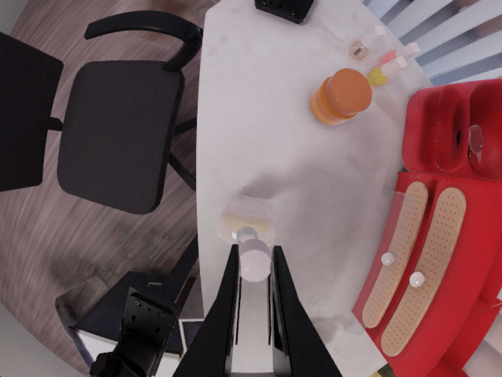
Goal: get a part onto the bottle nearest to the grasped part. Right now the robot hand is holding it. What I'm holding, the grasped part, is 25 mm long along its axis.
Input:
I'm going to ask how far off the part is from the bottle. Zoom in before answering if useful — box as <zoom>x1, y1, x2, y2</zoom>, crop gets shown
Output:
<zoom>210, 200, 310, 300</zoom>
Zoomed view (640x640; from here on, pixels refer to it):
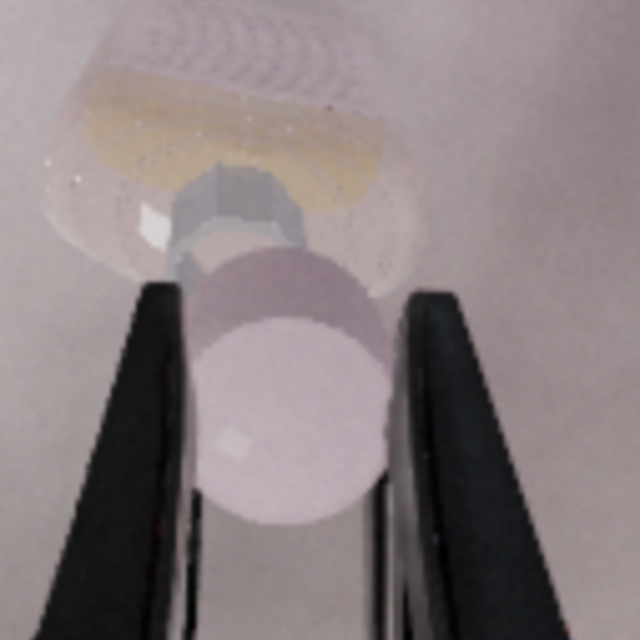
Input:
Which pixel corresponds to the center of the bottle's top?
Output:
[234, 287]
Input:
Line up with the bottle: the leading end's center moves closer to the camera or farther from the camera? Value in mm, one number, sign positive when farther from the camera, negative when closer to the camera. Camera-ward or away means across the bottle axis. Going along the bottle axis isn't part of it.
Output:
-2
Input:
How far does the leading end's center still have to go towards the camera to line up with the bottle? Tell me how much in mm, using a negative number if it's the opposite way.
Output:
2
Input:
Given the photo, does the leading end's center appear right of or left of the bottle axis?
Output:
right
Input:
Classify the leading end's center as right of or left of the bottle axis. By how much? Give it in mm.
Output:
4 mm right
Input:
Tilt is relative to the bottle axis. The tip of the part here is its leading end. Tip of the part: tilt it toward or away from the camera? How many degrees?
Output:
Toward, 8°
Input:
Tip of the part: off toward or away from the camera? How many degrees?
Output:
Away, 8°
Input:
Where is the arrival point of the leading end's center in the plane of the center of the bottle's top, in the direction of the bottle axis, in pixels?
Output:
[276, 304]
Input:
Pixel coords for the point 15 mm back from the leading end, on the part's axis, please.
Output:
[283, 394]
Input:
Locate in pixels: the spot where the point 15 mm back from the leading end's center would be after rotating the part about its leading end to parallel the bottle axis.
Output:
[284, 414]
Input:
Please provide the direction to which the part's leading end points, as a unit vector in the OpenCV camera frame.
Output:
[-0.01, 0.01, 1.00]
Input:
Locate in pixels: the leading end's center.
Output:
[280, 348]
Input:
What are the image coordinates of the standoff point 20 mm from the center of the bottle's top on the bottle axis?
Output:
[234, 363]
